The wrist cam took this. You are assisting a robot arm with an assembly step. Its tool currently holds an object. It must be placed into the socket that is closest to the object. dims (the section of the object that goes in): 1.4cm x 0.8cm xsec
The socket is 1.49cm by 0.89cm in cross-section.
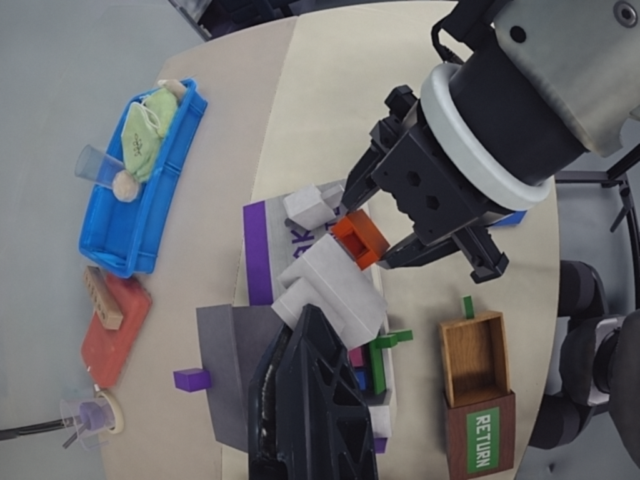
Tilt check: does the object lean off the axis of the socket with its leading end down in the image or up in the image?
Up
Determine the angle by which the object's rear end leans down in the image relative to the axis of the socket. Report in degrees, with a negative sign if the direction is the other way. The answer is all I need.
4.1
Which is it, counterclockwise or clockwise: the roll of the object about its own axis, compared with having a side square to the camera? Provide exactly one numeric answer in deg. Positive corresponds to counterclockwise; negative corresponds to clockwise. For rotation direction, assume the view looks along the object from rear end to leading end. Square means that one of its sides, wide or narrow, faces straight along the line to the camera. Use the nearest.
-11.3
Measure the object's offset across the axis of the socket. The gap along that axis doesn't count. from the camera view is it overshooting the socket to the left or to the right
to the right
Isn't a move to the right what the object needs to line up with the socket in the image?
No
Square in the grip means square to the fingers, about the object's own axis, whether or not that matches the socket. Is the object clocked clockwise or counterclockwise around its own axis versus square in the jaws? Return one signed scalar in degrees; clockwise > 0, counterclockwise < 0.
0.3
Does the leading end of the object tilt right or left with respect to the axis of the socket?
Left
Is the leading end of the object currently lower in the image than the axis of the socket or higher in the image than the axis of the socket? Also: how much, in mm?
Higher, 2.7 mm
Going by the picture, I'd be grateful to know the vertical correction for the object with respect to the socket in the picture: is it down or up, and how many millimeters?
Down, 2.7 mm
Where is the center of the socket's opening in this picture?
(354, 243)
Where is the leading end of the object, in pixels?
(343, 251)
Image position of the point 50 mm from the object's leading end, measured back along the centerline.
(299, 304)
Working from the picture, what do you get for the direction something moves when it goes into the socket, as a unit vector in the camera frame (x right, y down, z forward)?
[0.47, -0.28, 0.84]
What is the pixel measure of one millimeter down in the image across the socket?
1.6
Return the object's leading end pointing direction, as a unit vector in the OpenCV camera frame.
[0.39, -0.36, 0.85]
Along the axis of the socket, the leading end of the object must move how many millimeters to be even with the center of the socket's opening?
21.5 mm
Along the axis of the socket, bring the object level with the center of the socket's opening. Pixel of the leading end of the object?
(358, 240)
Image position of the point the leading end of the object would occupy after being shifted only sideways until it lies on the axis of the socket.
(338, 255)
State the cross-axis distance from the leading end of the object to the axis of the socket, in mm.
3.7 mm
